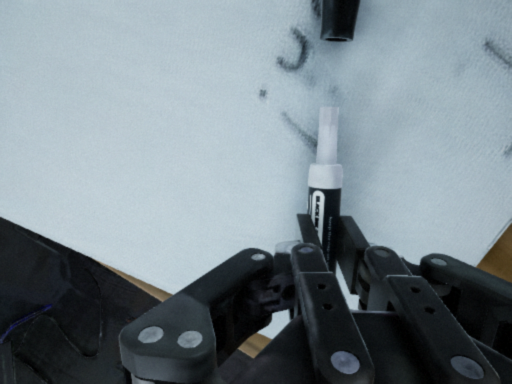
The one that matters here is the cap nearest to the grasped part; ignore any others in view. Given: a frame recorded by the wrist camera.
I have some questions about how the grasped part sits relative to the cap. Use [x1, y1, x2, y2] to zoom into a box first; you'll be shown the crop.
[250, 0, 440, 190]
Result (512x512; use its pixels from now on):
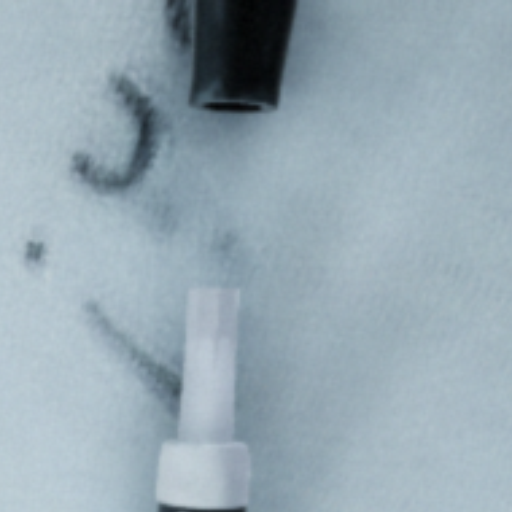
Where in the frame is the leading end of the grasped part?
[214, 289]
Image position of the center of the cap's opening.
[232, 107]
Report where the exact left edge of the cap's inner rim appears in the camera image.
[202, 105]
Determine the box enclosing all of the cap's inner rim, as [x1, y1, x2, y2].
[202, 102, 262, 111]
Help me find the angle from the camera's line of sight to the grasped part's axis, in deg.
86 deg
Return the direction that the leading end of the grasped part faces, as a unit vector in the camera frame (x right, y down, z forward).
[0.02, -0.98, -0.18]
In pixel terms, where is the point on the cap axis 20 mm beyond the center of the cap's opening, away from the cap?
[216, 229]
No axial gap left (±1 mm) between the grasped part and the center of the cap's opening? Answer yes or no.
no
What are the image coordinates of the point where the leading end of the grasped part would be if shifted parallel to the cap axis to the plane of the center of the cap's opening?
[238, 104]
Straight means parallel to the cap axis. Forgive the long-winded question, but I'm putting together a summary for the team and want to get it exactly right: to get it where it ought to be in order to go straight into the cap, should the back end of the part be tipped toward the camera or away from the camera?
Away
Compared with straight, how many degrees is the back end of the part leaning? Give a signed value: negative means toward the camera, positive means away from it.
-6°
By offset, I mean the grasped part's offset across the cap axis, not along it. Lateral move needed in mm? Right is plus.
-0.9 mm
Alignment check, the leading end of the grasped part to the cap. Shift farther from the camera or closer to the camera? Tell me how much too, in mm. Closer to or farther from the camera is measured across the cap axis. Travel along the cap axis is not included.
Hard to tell from this view: somewhere between 5.0 mm closer and 8.0 mm farther. A closer look or another angle would help.
